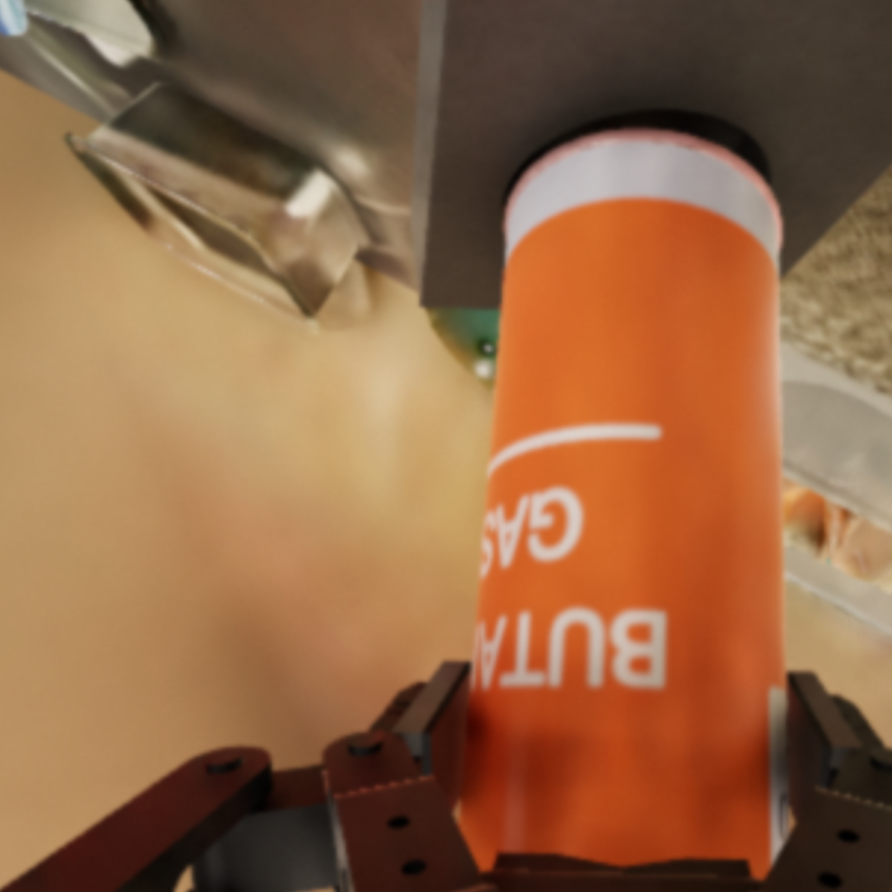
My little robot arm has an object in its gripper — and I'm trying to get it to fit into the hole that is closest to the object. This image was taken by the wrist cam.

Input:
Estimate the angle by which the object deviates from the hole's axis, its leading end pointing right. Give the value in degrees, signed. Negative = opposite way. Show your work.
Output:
Leading end at (642, 239)
50 mm back along its center line: (636, 430)
If it were straight, that would be at (671, 439)
The difference has a component of 32.7 px left
At about 4.36 px/mm, that's 32.7 / 4.36 = 7.5 mm
Its tail end leans asin(7.5 / 50) = 9° that way, so its leading end points right
=> 9
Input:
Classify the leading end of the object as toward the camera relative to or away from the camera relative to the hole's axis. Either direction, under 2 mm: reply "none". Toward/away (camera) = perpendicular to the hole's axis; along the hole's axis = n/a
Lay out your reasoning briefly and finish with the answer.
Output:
Leading end at (642, 239), hole at (636, 210)
Gap along the axis ≈ 10.7 mm
Pushed straight in, it lands at (636, 197)
Its miss has a component of 12.5 px toward the camera
Scale that way ≈ 2.47 px/mm
Offset = 12.5 / 2.47 = 5.1 mm
=> Toward
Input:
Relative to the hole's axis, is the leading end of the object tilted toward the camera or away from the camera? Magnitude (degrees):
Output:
9 deg away
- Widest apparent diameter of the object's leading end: 276 px
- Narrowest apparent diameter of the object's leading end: 194 px
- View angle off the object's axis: 51 deg
